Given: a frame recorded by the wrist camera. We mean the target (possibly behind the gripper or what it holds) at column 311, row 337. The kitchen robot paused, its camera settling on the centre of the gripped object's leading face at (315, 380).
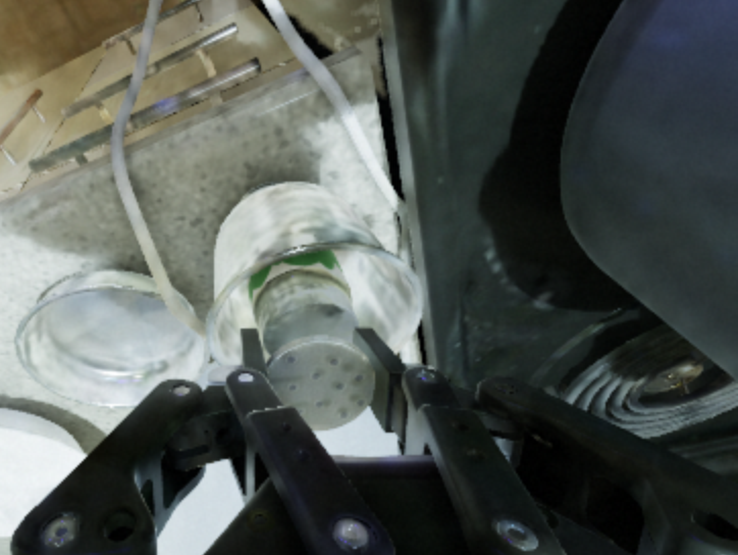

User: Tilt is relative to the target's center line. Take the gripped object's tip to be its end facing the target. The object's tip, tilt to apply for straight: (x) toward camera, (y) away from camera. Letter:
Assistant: x

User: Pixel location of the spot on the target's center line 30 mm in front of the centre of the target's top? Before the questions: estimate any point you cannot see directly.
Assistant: (331, 401)

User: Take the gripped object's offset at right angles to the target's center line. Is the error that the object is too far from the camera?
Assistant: No

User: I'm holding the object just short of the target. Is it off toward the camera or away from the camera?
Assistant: It's off toward the camera.

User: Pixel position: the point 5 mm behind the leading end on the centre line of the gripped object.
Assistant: (318, 390)

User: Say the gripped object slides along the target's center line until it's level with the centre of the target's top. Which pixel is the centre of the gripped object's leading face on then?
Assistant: (298, 319)
